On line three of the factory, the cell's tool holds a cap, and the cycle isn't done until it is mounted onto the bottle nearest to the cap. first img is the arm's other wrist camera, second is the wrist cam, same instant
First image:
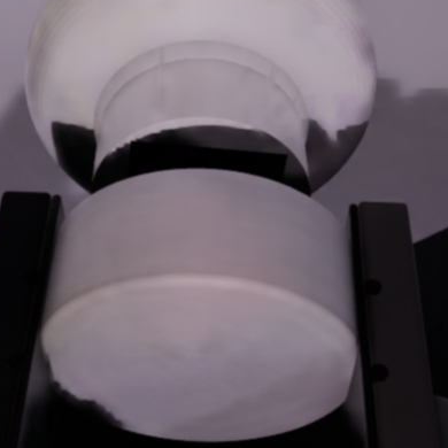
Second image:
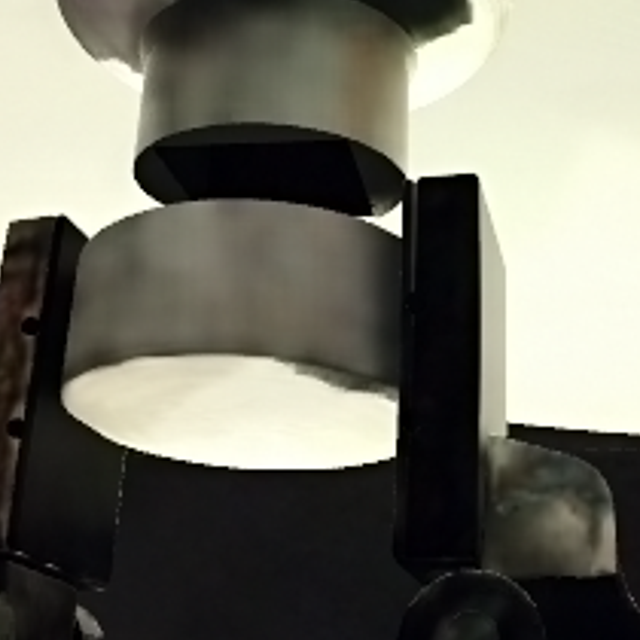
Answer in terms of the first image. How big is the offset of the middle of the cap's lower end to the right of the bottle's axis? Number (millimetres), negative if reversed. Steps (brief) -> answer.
Leading end at (204, 268), bottle at (200, 202)
Gap along the axis ≈ 12.1 mm
Pushed straight on, it lands at (203, 203)
Its miss has a component of 2.8 px right
Scale that way ≈ 7.13 px/mm
Offset = 2.8 / 7.13 = 0.4 mm
=> +0.4
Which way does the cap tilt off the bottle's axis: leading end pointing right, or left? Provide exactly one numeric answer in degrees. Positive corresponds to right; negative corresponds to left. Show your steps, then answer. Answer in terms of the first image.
Leading end at (204, 268)
10 mm back along its center line: (200, 334)
If it were straight, that would be at (204, 329)
The difference has a component of 3.5 px left
At about 8.12 px/mm, that's 3.5 / 8.12 = 0.4 mm
Its rear end leans asin(0.4 / 10) = 2° that way, so its leading end points right
=> +2
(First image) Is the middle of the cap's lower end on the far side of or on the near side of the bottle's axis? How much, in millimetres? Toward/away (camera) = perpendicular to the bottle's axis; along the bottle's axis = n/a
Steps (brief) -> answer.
The first image: leading end at (204, 268), bottle at (200, 202)
The second image: leading end at (258, 286), bottle at (269, 183)
Let g be the gap along the axis, d the offset away from the first image's camera, and s the offset to the right in the first image
s ≈ 0.4 mm
In the first image it looks 8.5 mm out along the axis: 0.7 g + 0.71 d = 8.5
In the second image it looks 11.1 mm out along the axis: 0.92 g - 0.36 d + 0.14 s = 11.1
Solving: g = 12.0 mm, d = 0.1 mm
=> Far side, 0.1 mm
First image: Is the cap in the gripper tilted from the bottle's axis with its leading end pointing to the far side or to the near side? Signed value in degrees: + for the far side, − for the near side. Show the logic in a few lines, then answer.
Leading end at (204, 268)
10 mm back along its center line: (200, 334)
If it were straight, that would be at (204, 329)
The difference has a component of 5.2 px to the far side
At about 4.98 px/mm, that's 5.2 / 4.98 = 1.0 mm
Its rear end leans asin(1.0 / 10) = 6° that way, so its leading end points to the near side
=> -6
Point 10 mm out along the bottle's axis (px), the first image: (200, 255)
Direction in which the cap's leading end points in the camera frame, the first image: [0.04, -0.77, 0.64]
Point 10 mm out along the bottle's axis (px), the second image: (263, 268)
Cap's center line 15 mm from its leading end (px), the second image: (248, 418)
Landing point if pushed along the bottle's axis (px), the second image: (265, 183)
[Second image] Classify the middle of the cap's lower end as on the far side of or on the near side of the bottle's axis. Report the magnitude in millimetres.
0.0 mm
